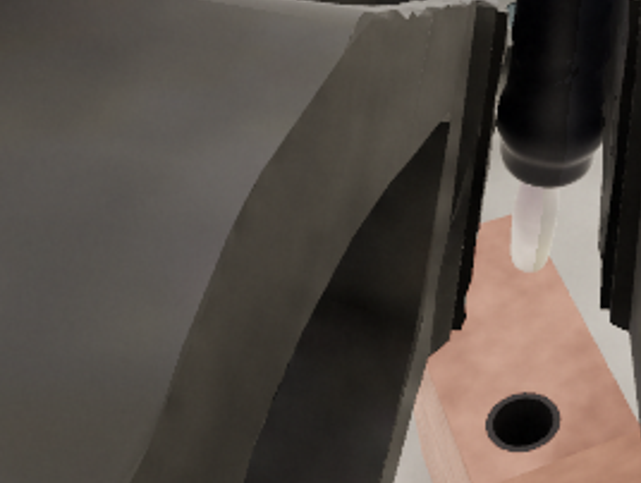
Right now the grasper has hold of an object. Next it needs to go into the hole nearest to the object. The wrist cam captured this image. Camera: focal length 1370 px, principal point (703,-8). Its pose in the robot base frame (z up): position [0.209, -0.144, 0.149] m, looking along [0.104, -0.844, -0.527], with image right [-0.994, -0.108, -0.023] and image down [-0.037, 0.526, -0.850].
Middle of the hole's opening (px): (523,421)
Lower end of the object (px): (529,261)
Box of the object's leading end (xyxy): [509, 246, 548, 277]
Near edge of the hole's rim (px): (525,446)
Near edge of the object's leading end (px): (530,277)
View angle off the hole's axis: 42 degrees
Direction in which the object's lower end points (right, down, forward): [-0.15, 0.76, 0.64]
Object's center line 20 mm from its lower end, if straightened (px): (508,87)
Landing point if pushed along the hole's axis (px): (548,418)
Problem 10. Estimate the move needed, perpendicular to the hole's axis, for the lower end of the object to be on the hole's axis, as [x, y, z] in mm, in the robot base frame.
[2.4, 0.6, 0.0]
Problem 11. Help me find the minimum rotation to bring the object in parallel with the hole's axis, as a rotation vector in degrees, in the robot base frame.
[7, 11, 0]
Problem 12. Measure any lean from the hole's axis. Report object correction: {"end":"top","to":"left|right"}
{"end":"top","to":"left"}
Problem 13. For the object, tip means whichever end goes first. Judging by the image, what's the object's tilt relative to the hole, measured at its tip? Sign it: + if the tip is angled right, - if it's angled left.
-8°
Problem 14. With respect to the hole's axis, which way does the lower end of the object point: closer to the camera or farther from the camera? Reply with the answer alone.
Farther
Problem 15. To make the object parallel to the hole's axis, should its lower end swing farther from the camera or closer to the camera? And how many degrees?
10 degrees closer
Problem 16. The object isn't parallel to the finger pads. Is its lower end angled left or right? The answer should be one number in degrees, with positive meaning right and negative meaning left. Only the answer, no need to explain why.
-1
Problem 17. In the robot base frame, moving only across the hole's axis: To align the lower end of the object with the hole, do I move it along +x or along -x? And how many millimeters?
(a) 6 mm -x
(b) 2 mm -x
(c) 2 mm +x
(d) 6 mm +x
c
